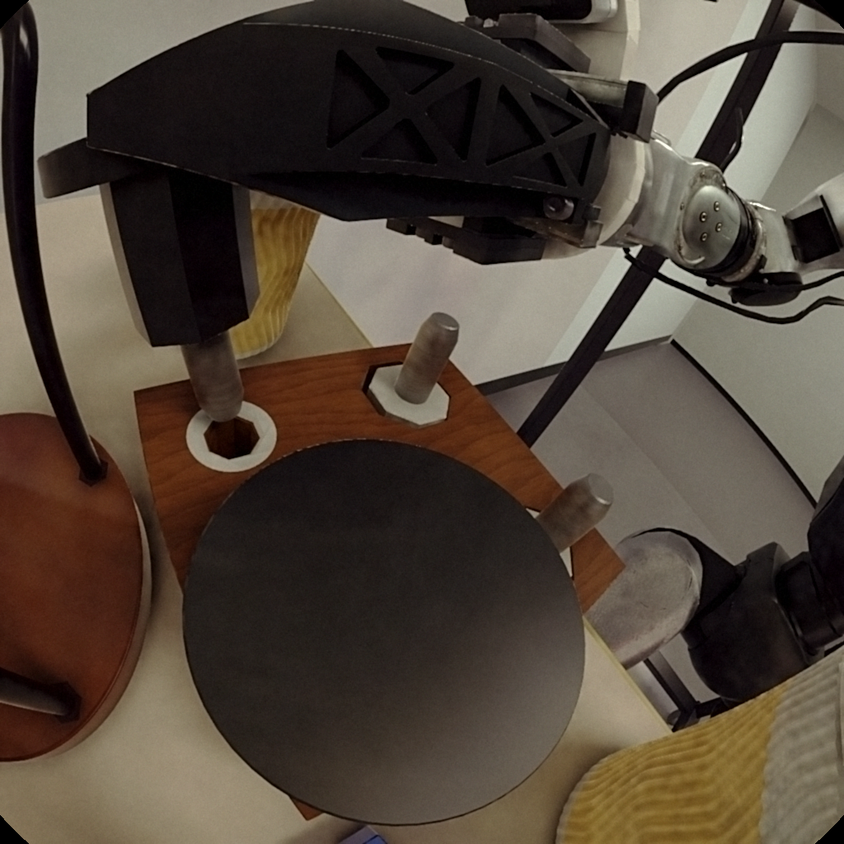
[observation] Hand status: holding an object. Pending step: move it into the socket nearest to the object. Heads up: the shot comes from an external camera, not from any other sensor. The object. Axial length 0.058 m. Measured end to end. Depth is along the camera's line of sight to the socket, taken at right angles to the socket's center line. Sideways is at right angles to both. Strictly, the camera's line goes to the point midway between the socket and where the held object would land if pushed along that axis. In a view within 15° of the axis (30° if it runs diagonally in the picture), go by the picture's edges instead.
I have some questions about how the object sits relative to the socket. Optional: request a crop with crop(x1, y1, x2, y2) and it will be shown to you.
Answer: crop(110, 290, 350, 530)
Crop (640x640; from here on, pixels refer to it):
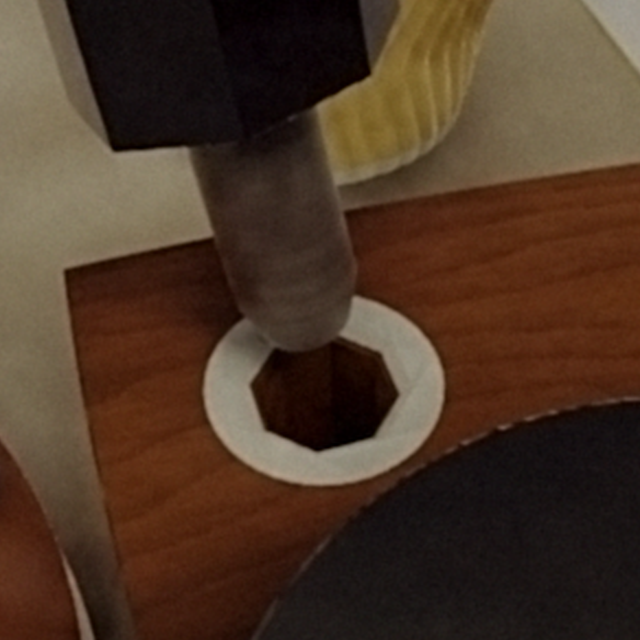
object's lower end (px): (308,321)
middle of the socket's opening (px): (323,381)
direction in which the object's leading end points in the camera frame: [-0.09, 0.71, 0.70]
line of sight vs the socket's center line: 40°
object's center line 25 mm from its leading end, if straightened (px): (313,53)
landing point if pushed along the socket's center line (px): (309,353)
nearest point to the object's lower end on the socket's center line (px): (323,349)

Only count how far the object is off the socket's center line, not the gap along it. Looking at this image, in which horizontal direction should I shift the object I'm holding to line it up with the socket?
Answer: To the right.

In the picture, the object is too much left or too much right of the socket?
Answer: Too much left

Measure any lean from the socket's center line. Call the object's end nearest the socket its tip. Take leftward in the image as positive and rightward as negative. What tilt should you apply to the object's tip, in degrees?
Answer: 13°

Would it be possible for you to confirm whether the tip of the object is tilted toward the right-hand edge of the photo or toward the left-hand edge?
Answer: It is tilted toward the right-hand edge.

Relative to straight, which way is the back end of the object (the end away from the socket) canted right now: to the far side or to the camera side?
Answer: Far side
